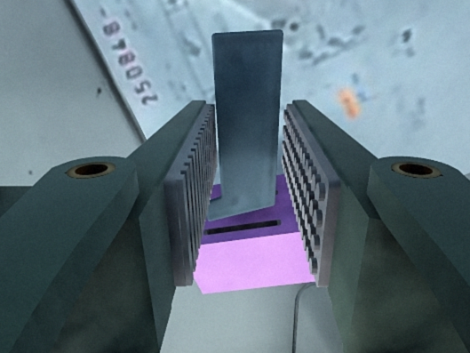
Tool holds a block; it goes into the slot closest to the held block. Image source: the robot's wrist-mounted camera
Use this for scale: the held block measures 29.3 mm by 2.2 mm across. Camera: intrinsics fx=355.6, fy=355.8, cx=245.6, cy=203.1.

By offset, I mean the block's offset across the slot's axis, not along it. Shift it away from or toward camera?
Away

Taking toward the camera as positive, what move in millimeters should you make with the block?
-2.3 mm

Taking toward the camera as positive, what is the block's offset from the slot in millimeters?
2.3 mm

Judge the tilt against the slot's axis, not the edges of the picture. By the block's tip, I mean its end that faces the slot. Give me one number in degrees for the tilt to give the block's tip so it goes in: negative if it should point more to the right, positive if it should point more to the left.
-15.6°

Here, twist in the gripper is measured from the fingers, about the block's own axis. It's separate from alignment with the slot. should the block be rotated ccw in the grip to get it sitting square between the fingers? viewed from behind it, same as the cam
no

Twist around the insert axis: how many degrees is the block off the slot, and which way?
24.6°, counterclockwise

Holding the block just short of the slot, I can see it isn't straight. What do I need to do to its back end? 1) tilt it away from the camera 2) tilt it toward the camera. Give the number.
2

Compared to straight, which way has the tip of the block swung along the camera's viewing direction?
Toward the camera

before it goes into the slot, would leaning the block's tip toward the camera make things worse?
yes

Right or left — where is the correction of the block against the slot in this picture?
Left
